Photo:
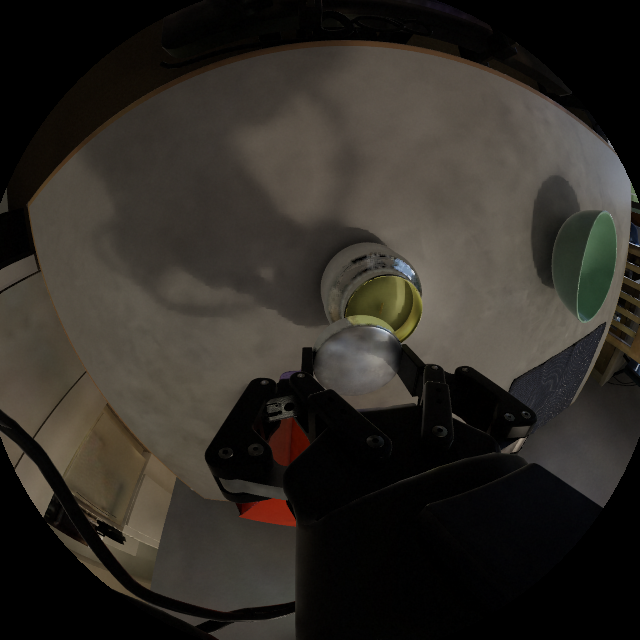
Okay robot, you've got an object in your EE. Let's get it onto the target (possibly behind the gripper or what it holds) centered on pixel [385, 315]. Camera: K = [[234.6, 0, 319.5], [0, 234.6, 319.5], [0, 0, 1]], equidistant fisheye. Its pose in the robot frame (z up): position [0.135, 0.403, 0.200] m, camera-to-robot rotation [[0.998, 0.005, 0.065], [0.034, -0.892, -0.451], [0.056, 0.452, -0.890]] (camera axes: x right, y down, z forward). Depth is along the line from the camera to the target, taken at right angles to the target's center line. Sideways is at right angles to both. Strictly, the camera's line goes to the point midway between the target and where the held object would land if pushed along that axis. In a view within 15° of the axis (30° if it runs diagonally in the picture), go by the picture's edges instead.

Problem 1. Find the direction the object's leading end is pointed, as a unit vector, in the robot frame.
[0.01, 0.03, -1.00]

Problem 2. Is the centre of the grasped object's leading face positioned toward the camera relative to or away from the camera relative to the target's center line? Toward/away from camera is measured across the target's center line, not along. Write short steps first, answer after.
Leading end at (356, 353), target at (385, 315)
Gap along the axis ≈ 1.5 mm
Pushed straight on, it lands at (355, 352)
Its miss has a component of 21.1 px away from the camera
Scale that way ≈ 1.17 px/mm
Offset = 21.1 / 1.17 = 18.0 mm
=> away

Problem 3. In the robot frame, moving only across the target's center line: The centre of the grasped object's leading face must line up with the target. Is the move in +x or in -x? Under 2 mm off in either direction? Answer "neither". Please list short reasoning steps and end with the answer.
Move right ≈ 30.4 mm, along [0.87, 0.49, 0.00]
Move away from the camera ≈ -18.0 mm, along [0.49, -0.87, 0.00]
x: 30.4 × 0.87 + -18.0 × 0.49 = 17.6 mm
=> +x

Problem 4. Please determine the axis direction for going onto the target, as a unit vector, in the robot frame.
[0.00, 0.00, -1.00]

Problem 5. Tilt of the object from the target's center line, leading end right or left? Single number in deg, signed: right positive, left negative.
1

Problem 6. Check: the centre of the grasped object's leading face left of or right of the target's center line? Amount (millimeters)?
30.4 mm left

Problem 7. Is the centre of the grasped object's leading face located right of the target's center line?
no

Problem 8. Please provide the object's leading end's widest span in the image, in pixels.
87

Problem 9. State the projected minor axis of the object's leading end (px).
68

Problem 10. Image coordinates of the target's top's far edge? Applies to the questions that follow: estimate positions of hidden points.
(397, 345)

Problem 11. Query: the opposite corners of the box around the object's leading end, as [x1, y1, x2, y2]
[312, 314, 397, 385]

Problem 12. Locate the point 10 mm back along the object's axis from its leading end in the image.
(358, 362)

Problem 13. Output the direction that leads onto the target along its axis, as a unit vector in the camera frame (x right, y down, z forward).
[-0.06, -0.45, 0.89]

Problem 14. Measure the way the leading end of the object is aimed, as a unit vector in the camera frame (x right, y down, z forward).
[-0.05, -0.48, 0.88]

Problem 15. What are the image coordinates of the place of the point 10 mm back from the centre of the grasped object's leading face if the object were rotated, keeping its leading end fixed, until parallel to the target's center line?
(358, 362)
